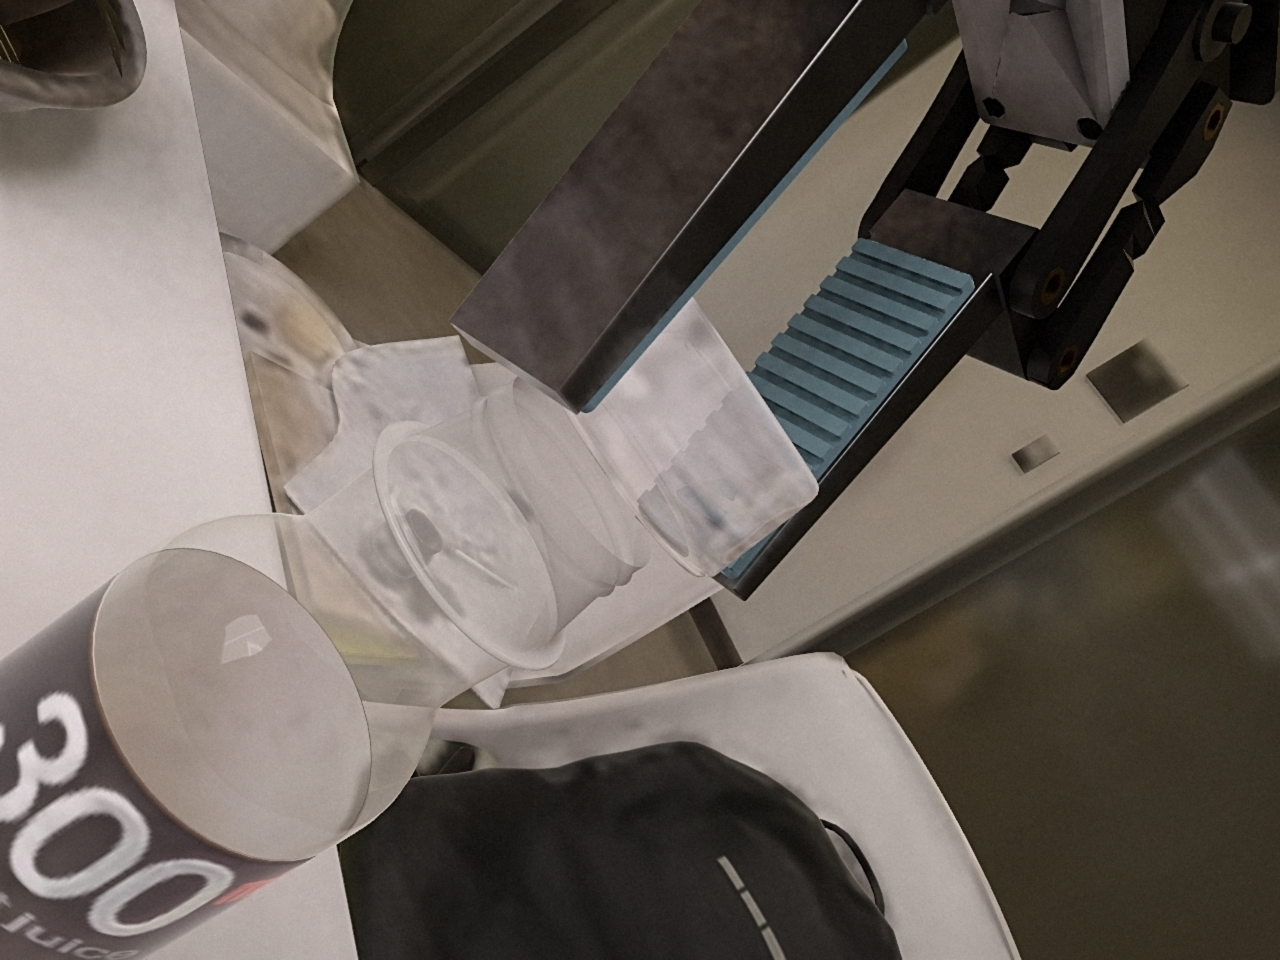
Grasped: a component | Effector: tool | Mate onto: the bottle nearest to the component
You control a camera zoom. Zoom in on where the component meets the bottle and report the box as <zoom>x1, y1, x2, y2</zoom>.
<zoom>360, 190, 880, 710</zoom>
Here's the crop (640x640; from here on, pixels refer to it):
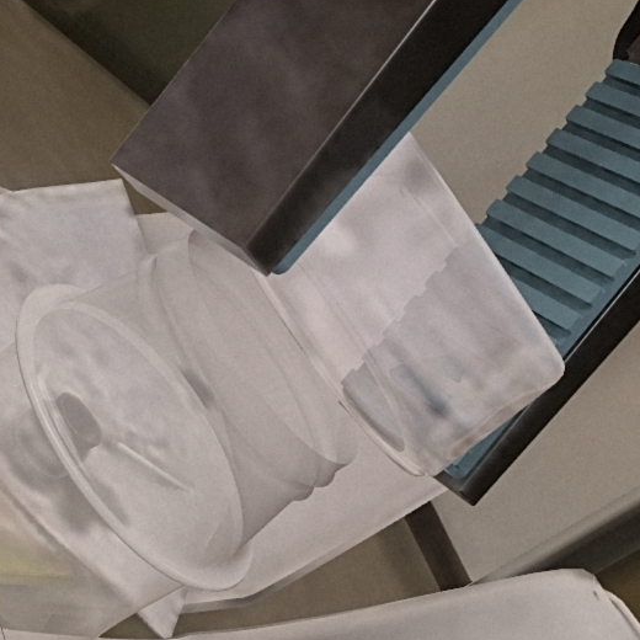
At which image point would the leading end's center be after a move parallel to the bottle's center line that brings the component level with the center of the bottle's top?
(256, 366)
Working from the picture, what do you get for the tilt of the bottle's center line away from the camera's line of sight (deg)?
73 deg
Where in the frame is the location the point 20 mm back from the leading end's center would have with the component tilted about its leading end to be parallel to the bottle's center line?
(468, 225)
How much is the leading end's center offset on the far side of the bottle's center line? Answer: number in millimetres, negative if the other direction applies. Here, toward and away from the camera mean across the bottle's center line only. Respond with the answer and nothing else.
-1.5
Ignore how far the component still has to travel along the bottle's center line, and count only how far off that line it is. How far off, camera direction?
1.5 mm too close to the camera.
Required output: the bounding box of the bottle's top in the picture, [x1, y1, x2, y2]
[161, 238, 340, 483]
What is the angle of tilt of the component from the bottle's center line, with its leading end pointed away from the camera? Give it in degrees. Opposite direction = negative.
-6
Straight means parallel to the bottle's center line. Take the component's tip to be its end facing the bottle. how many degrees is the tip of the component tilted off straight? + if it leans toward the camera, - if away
+6°
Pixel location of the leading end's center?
(319, 324)
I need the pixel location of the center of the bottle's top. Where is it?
(255, 358)
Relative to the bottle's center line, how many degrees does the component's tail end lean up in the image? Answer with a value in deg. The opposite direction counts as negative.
+1
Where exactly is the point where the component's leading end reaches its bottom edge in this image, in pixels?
(425, 479)
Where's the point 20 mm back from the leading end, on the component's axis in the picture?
(467, 222)
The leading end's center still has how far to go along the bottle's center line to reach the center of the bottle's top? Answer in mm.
8.8 mm
